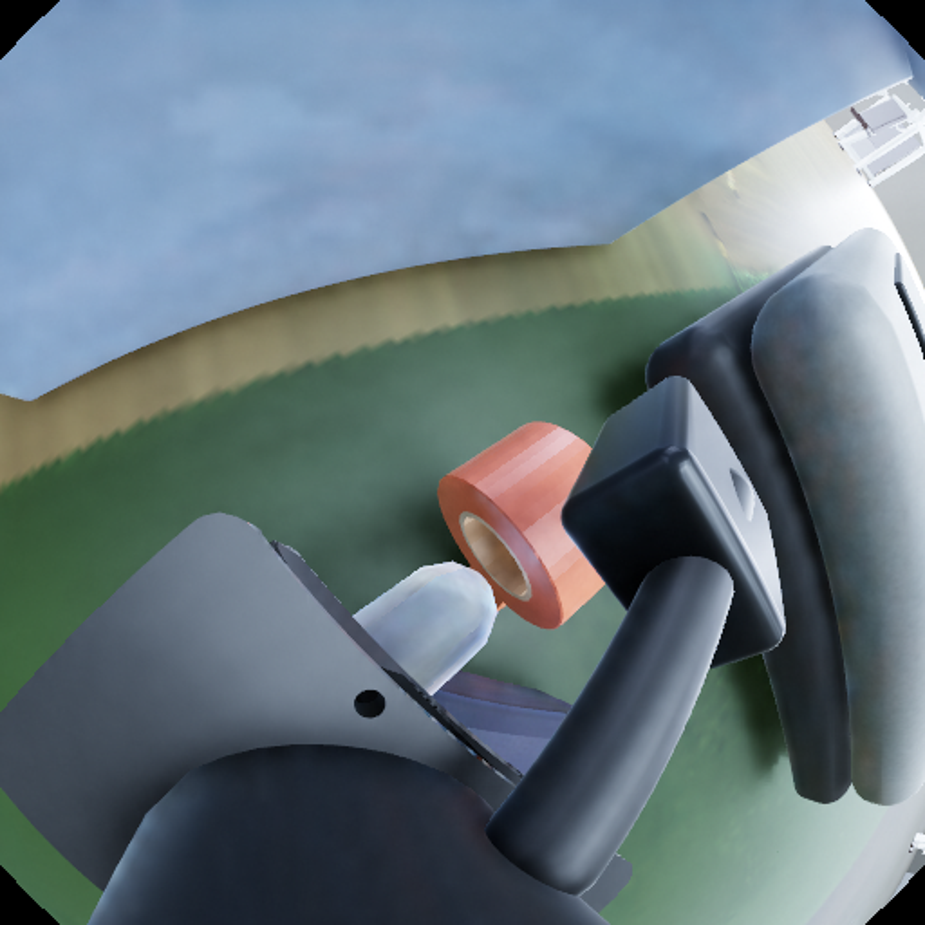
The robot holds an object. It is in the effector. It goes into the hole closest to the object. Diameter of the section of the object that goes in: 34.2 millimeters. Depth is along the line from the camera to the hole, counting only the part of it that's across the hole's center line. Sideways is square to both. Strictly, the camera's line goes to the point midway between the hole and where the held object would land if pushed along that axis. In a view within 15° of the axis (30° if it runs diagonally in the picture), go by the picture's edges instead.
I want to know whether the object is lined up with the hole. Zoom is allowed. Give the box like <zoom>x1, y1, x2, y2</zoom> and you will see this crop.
<zoom>320, 430, 590, 700</zoom>
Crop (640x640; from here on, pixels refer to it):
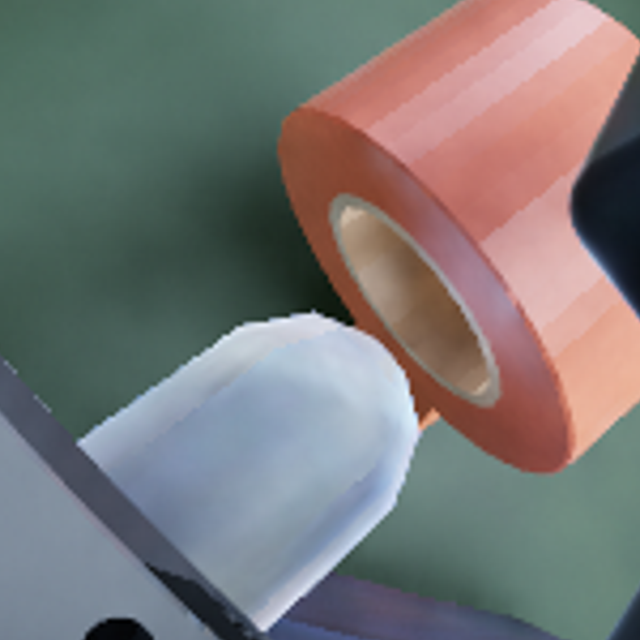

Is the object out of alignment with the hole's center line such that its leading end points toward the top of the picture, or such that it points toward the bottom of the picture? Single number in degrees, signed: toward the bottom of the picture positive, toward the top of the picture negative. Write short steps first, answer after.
Leading end at [383, 358]
30 mm back along its center line: [226, 490]
If it were straight, that would be at [218, 480]
The difference has a component of 12.4 px toward the bottom of the picture
At about 7.04 px/mm, that's 12.4 / 7.04 = 1.8 mm
Its tail end leans asin(1.8 / 30) = 3° that way, so its leading end points toward the top of the picture
Final answer: -3

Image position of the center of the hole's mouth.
[411, 303]

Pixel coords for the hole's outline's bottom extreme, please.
[481, 393]

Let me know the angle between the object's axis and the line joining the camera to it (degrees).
77

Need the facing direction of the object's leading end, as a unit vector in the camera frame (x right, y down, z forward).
[0.75, -0.55, 0.37]

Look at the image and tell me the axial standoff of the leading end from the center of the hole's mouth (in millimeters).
9.5

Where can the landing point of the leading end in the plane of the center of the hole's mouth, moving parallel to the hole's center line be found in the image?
[431, 321]
